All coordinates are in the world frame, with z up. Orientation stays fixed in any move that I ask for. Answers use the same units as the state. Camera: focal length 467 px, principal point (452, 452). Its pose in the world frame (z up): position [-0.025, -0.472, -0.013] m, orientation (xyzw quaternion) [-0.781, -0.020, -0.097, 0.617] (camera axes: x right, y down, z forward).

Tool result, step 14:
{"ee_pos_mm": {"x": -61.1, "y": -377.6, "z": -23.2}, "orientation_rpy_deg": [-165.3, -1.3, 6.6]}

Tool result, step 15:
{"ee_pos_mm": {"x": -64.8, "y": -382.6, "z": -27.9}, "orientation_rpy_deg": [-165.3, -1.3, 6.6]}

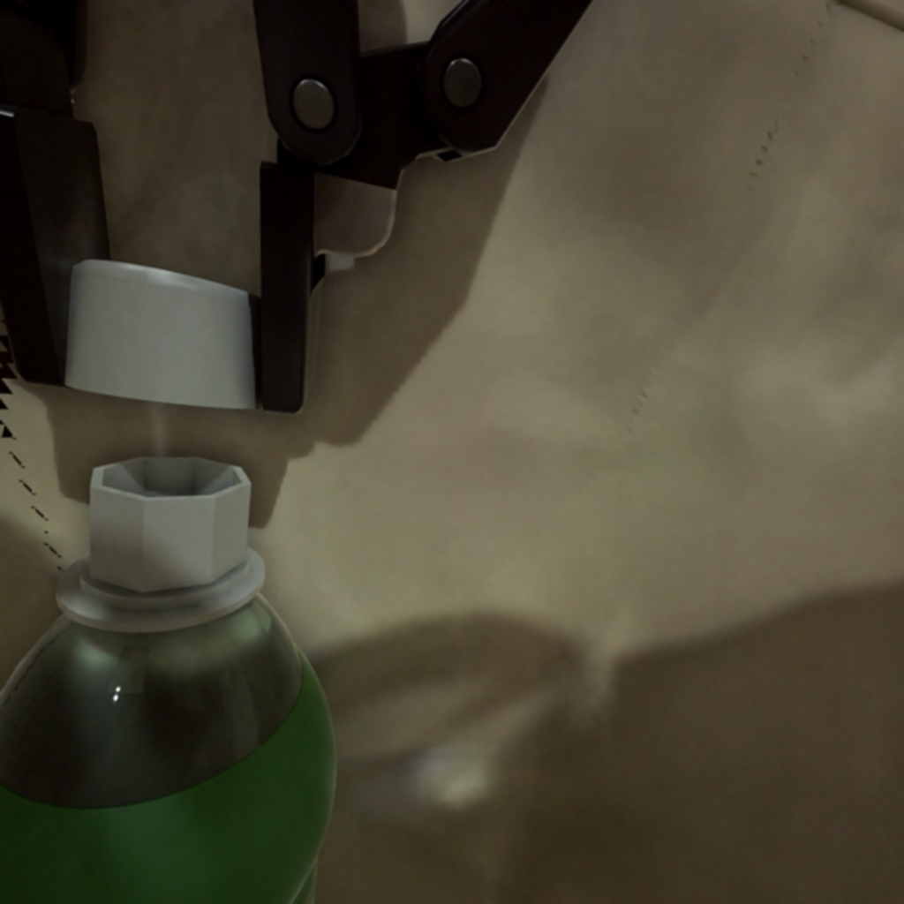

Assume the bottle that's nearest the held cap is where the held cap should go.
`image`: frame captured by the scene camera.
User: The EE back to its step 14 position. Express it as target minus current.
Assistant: {"x": 3.7, "y": 5.0, "z": 4.7}
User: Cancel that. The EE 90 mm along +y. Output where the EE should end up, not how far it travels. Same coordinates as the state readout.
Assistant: {"x": -64.8, "y": -292.6, "z": -27.9}
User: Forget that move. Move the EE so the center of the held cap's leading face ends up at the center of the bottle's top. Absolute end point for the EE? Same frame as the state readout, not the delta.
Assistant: {"x": -61.8, "y": -387.5, "z": -40.8}
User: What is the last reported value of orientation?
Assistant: [-165.3, -1.3, 6.6]
